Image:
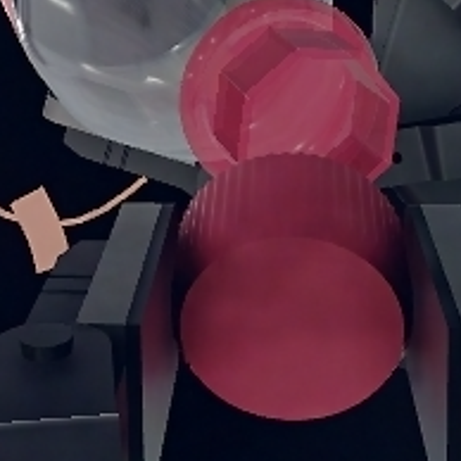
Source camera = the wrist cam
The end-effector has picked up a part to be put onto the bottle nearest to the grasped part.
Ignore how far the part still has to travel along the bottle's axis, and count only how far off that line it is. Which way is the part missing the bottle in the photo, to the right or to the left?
It's missing it to the left.
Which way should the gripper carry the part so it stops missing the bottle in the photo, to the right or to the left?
It should carry it to the right.
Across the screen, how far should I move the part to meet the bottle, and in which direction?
7 mm to the right
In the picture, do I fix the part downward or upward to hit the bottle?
Fix it upward in the picture.
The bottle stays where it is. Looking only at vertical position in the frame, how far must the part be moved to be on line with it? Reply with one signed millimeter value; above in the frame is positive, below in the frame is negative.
+13 mm
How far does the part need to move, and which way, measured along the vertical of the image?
13 mm toward the top
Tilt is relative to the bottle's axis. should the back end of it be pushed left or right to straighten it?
right
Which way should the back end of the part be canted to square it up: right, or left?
It should be canted right.
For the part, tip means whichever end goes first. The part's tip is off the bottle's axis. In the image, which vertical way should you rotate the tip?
Down
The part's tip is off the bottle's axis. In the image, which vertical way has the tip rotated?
Up
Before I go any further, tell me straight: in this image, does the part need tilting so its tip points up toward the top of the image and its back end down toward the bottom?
No
